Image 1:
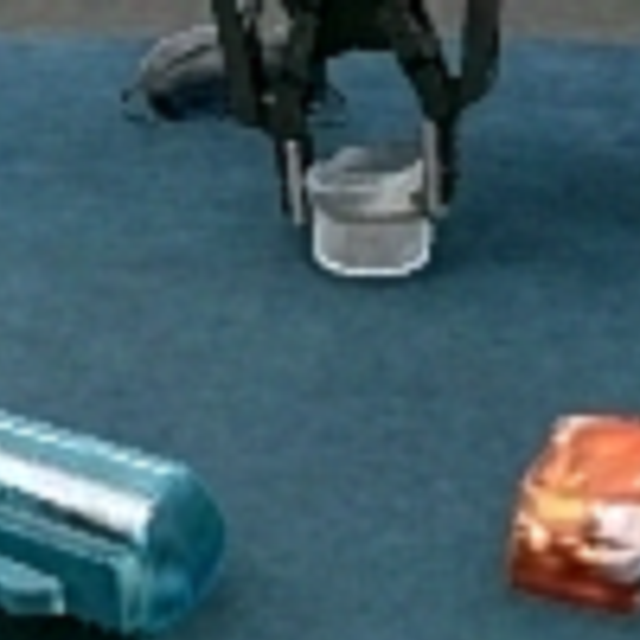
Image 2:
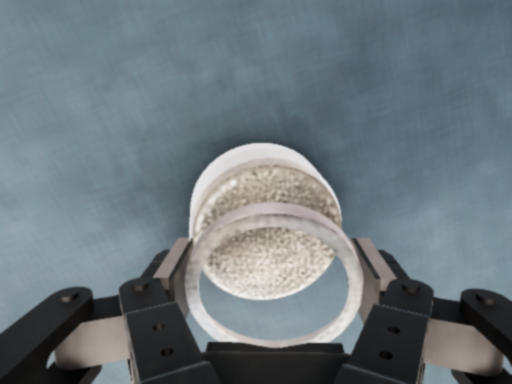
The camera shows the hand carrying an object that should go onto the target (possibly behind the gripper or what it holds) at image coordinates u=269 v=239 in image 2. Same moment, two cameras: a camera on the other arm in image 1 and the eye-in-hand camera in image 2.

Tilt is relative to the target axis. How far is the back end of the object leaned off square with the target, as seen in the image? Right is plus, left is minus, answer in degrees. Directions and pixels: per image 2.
-10°
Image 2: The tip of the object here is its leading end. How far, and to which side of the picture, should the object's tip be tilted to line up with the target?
10° to the left
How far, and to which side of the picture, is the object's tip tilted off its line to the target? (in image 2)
10° to the right
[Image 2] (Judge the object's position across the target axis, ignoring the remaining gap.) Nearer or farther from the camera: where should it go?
nearer
